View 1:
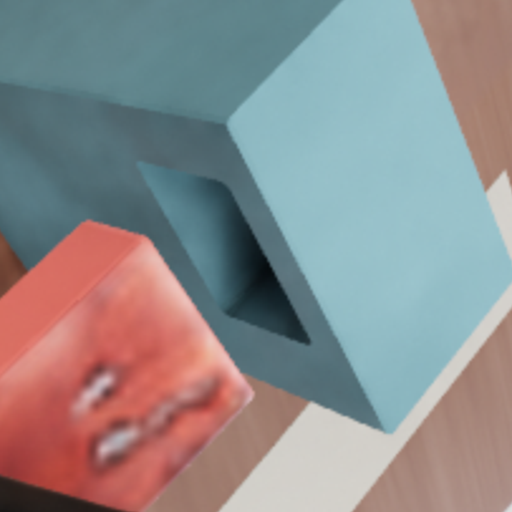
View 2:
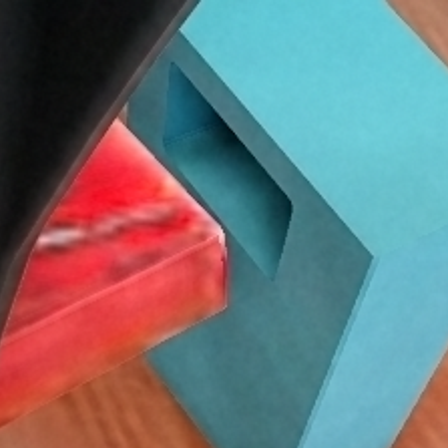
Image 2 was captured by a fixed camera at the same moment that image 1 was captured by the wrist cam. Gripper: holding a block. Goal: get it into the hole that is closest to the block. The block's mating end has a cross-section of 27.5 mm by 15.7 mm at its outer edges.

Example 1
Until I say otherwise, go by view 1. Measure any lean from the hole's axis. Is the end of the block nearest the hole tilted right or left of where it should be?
right
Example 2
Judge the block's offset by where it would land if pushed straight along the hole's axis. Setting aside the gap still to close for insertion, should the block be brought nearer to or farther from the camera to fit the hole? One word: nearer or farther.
nearer
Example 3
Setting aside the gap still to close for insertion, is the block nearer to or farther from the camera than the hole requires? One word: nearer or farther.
farther
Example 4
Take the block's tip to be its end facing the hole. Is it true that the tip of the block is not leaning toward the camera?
No
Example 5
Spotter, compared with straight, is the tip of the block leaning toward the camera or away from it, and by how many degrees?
Toward the camera, 3°
